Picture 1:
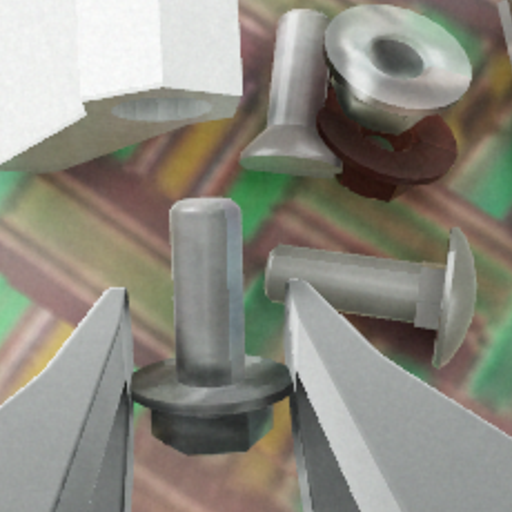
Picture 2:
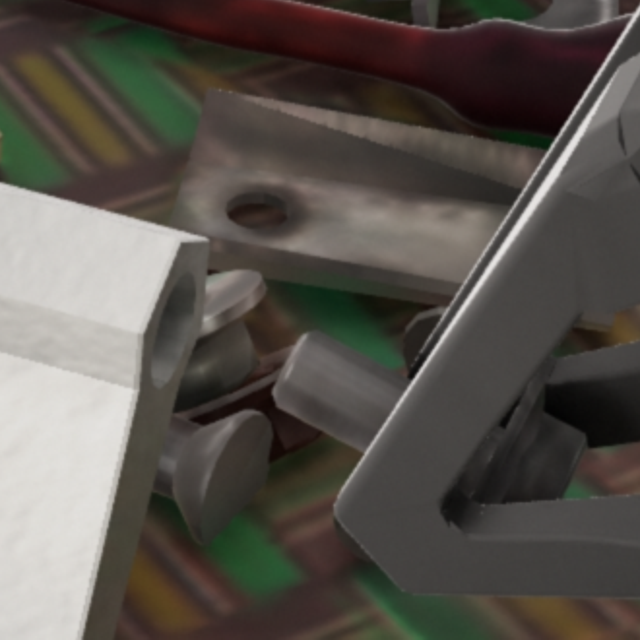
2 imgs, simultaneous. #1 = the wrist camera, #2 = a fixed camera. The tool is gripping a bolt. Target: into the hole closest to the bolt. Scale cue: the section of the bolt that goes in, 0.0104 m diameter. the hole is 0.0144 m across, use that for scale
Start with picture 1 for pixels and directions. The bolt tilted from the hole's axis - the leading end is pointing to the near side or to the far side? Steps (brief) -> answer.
If it were straight, the bolt would be seen about 82° from end-on
It's seen about 97° from end-on
Its tail end leans 97 - 82 = 15° to the far side, so its leading end points to the near side
So: near side
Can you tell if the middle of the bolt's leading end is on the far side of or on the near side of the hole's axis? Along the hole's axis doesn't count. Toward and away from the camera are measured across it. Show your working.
Picture 1: leading end at [205, 200], hole at [161, 109]
Picture 2: leading end at [287, 363], hole at [173, 330]
Let g be the gap along the axis, d the offset away from picture 1's camera, and s the offset to the right in picture 1
s ≈ 5.5 mm
In picture 1 it looks 13.4 mm out along the axis: 0.97 g + 0.24 d = 13.4
In picture 2 it looks 0.3 mm across the axis (down is positive): 0.78 d - 0.63 s = 0.3
Solving: g = 12.6 mm, d = 4.8 mm
So: far side
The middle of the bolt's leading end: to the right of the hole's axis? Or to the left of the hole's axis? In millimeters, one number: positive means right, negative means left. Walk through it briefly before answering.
Leading end at [205, 200], hole at [161, 109]
Gap along the axis ≈ 12.7 mm
Pushed straight in, it lands at [200, 115]
Its miss has a component of 38.0 px right
Scale that way ≈ 6.95 px/mm
Offset = 38.0 / 6.95 = 5.5 mm
So: 5.5
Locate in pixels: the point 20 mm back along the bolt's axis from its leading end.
[209, 334]
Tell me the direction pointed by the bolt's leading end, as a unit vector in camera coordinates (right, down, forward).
[-0.03, -0.99, -0.15]
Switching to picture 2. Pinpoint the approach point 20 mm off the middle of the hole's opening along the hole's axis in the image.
[334, 374]
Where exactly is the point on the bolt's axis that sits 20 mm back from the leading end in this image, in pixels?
[436, 442]
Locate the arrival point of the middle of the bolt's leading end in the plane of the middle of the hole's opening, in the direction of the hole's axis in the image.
[188, 336]
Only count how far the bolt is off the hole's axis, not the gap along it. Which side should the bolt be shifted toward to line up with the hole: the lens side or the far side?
the lens side
